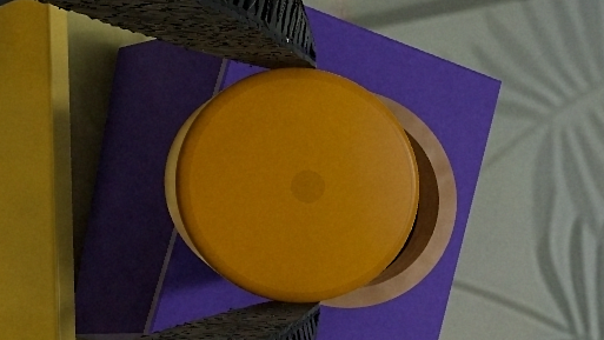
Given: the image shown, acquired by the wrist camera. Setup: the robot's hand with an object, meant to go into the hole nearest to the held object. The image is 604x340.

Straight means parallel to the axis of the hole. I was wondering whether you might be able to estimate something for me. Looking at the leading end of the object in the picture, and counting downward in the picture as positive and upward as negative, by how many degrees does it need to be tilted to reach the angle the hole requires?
+4°

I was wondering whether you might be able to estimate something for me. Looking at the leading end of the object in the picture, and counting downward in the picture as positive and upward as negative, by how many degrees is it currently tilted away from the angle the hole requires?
-4°

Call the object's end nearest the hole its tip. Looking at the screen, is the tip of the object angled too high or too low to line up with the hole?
Too high

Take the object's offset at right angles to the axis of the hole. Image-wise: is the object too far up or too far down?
Too far up

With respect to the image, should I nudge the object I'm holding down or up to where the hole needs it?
down

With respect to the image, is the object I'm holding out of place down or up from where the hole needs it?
up

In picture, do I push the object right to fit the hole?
Yes

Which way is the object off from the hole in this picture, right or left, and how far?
Left, 26.1 mm

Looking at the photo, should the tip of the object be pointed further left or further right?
It should be pointed further right.
